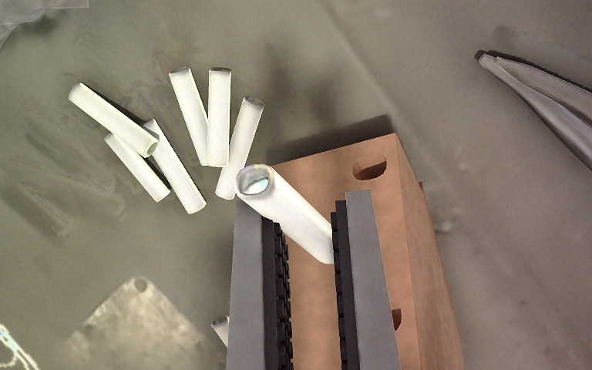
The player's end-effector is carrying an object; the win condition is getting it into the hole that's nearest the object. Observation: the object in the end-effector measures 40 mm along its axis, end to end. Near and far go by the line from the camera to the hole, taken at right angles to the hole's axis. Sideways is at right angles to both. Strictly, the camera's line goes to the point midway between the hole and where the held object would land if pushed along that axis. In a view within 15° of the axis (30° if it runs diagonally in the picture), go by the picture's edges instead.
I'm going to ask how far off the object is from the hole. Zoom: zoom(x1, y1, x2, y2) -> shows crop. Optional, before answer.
zoom(200, 50, 520, 370)
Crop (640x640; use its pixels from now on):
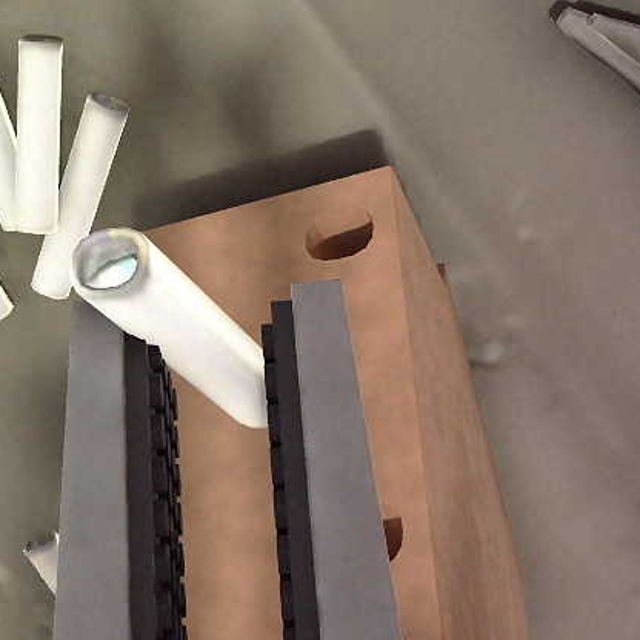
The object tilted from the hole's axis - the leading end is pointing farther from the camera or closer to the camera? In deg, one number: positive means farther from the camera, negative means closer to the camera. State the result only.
13
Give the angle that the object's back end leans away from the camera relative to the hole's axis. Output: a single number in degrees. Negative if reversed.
-13
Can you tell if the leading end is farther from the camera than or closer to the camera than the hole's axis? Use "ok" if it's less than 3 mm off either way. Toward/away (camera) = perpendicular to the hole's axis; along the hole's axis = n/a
closer
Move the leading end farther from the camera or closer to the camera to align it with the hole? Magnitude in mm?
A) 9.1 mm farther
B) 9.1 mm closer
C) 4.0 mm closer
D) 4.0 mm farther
D
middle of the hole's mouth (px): (362, 536)
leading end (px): (266, 400)
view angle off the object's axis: 26 deg
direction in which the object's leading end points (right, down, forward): [0.37, 0.37, 0.85]
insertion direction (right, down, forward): [0.38, 0.58, 0.72]
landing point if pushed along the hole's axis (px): (373, 561)
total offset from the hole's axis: 4.0 mm
